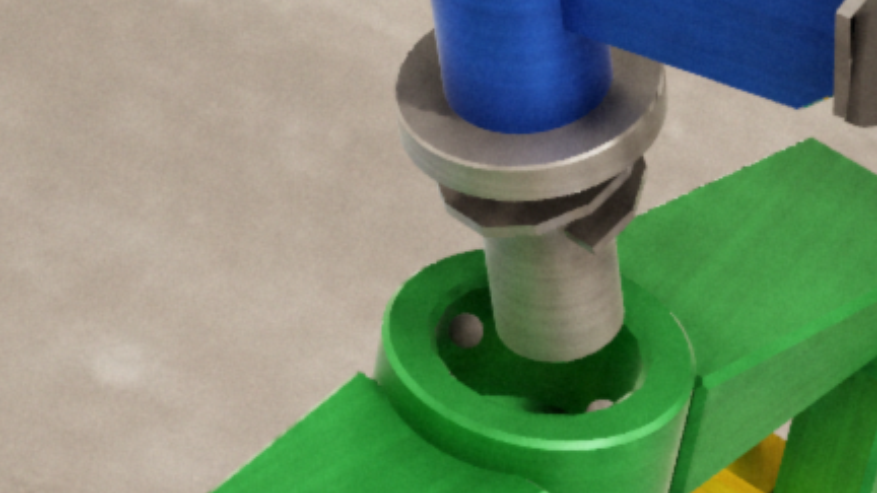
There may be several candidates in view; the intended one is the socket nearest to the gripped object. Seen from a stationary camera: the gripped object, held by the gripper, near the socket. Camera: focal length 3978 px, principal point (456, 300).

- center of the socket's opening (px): (540, 342)
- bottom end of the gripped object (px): (561, 328)
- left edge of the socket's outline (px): (434, 320)
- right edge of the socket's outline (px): (646, 363)
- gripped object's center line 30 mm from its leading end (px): (528, 81)
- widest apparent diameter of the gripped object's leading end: 129 px
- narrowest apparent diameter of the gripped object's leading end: 88 px
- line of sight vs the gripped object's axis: 47°
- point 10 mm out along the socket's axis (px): (557, 258)
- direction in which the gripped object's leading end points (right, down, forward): [0.11, 0.73, 0.68]
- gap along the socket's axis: 4 mm
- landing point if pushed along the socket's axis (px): (554, 362)
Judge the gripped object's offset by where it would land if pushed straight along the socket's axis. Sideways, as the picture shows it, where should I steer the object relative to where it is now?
Further left
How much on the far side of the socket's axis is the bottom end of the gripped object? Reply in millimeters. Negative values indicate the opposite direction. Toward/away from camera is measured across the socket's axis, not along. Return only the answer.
-3
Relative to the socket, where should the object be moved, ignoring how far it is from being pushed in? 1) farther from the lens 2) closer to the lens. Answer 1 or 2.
1
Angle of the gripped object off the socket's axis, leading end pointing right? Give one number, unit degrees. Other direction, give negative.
14
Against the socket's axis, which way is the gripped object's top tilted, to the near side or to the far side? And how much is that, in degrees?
near side, 7°
